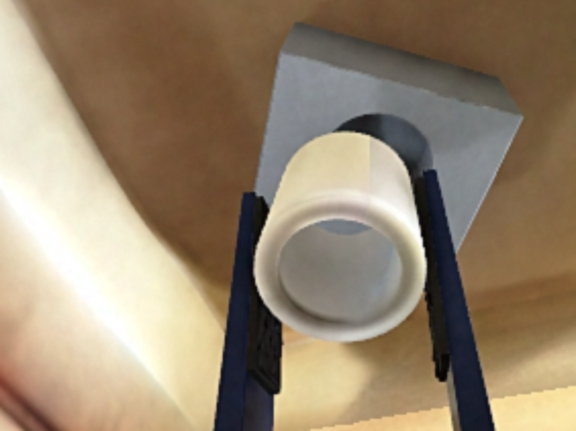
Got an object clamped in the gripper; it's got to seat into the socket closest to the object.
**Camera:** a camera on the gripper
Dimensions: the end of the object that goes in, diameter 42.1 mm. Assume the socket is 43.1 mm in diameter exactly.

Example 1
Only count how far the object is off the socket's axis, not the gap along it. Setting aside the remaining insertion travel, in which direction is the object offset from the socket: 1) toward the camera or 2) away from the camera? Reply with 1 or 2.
1
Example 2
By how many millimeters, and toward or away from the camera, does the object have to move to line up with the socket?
6 mm away from the camera.
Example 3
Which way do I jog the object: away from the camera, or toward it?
away
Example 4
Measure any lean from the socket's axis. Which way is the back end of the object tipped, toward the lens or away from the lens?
Toward the lens
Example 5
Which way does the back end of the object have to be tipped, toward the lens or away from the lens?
Away from the lens
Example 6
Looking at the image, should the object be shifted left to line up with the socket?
No
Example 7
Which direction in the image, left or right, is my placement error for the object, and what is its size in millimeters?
Left, 10 mm
